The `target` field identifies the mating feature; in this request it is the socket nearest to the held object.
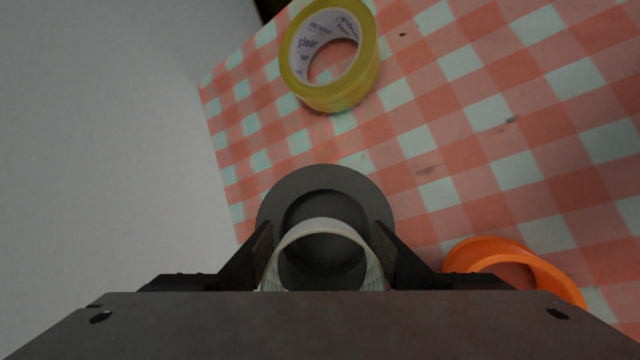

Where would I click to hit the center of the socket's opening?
(325, 234)
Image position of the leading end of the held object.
(322, 265)
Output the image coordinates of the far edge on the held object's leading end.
(325, 313)
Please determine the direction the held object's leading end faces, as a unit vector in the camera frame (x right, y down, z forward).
[-0.01, 0.02, 1.00]
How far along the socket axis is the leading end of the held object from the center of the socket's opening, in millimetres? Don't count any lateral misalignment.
Hard to tell from this far: probably 12 to 32 mm. A closer look would settle it.
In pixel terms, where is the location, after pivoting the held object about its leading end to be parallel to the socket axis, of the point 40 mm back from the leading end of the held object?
(323, 295)
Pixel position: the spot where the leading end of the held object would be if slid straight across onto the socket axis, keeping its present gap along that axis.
(325, 241)
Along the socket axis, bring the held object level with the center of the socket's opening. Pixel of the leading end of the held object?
(321, 256)
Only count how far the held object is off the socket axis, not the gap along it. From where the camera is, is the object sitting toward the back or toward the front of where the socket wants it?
back
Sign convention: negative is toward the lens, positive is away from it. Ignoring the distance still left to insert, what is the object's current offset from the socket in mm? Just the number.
20.5
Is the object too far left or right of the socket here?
left
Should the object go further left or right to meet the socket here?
right
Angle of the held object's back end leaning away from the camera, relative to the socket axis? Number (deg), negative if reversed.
-5.7
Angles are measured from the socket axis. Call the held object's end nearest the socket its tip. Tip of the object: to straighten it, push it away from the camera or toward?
Toward
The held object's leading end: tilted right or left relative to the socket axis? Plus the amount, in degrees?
left, 0.6°
